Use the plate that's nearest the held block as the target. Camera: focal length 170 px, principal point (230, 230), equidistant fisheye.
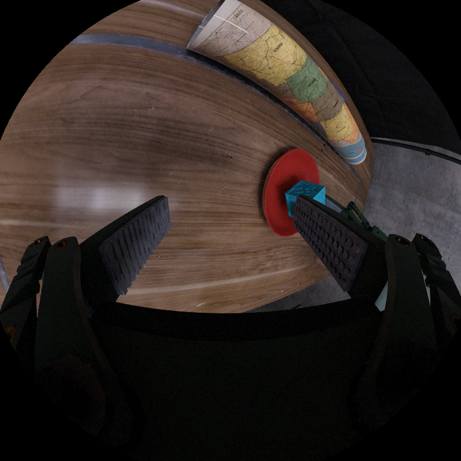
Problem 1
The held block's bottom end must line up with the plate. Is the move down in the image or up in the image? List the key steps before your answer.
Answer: Leading end at (295, 197), plate at (297, 194)
Gap along the axis ≈ 4.3 mm
Pushed straight in, it lands at (293, 197)
Its miss has a component of 4.1 px down in the image
Scale that way ≈ 0.53 px/mm
Offset = 4.1 / 0.53 = 7.7 mm
So: up
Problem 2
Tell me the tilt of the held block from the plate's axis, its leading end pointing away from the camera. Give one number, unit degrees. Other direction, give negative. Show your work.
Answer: If it were straight, the held block would be seen about 55° from end-on
It's seen about 58° from end-on
Its rear end leans 58 - 55 = 3° farther from the camera, so its leading end points closer to the camera
So: -3
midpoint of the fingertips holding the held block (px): (302, 198)
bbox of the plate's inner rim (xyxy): [266, 150, 319, 235]
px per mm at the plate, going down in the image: 0.5
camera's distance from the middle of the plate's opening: 33.2 cm
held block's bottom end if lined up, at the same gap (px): (299, 194)
